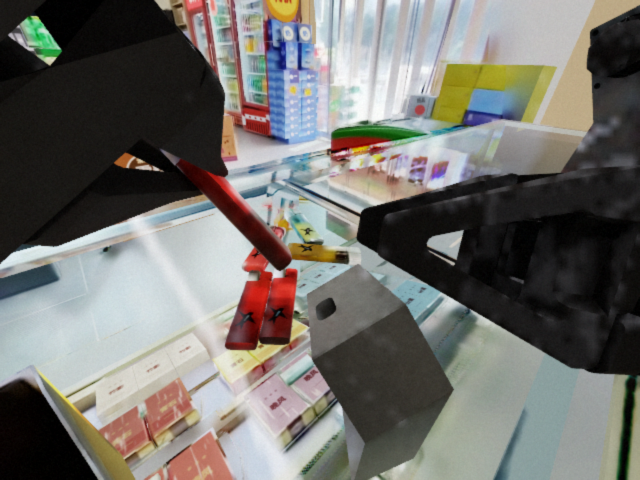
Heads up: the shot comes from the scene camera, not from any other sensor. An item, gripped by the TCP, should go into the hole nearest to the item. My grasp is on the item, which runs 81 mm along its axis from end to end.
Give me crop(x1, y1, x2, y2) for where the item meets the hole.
crop(120, 100, 420, 400)
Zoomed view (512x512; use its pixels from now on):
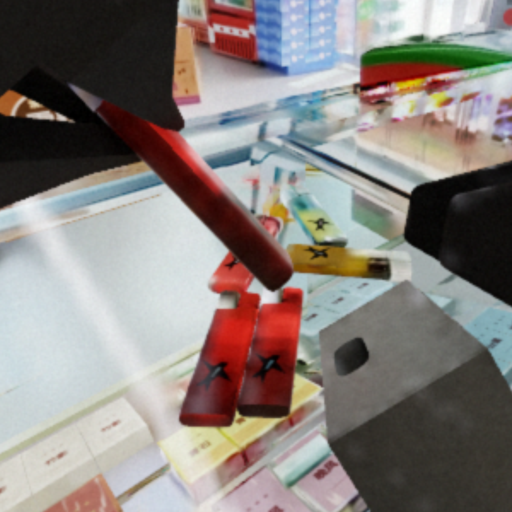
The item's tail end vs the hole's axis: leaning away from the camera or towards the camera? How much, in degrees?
Towards, 8.7°
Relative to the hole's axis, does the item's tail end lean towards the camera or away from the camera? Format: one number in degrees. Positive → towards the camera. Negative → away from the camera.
8.7
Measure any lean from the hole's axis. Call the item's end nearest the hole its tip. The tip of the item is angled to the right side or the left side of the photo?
It is angled to the right side.
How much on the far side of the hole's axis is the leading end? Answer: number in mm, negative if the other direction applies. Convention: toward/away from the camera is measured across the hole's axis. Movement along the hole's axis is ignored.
5.4
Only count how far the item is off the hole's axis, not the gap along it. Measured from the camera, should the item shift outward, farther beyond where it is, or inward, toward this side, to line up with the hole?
Inward
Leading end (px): (282, 274)
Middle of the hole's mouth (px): (350, 355)
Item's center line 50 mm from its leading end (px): (161, 145)
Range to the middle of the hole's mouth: 14.1 cm
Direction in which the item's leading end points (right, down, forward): [0.62, 0.73, 0.29]
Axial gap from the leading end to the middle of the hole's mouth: 31.2 mm
